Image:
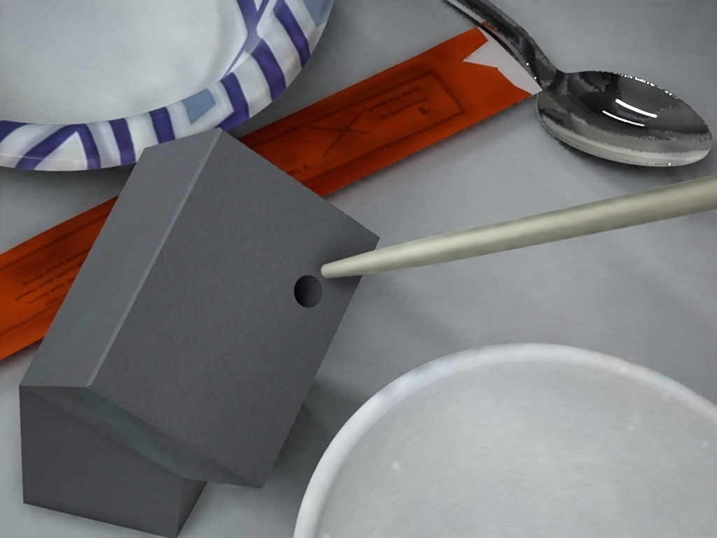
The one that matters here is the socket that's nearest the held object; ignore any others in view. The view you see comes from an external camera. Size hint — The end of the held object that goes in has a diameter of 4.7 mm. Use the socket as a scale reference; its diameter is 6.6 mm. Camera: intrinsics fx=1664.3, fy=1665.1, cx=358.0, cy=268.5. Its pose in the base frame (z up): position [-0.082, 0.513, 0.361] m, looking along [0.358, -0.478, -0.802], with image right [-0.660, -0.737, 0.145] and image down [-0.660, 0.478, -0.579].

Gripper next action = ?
Swing the held object's back end 4° toward the bottom of the picture and 6° nearer to the camera, pivoting on its leading end. Shift the held object 3.6 mm toward the bottom of the picture and 1.4 mm nearer to the camera. Then guide it straight in.

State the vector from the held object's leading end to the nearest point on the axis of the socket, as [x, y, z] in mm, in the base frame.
[-2.1, 2.8, -1.7]

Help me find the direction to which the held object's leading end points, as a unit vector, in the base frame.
[0.59, 0.12, -0.80]
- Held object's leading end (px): (325,271)
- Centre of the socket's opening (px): (308,291)
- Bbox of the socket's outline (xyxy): [293, 275, 322, 307]
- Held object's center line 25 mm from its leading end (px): (403,254)
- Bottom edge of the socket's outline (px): (309,308)
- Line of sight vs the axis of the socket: 30°
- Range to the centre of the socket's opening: 33.2 cm
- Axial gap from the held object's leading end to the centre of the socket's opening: 5.1 mm
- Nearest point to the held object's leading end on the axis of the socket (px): (320,290)
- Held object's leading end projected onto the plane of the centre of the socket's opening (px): (312,272)
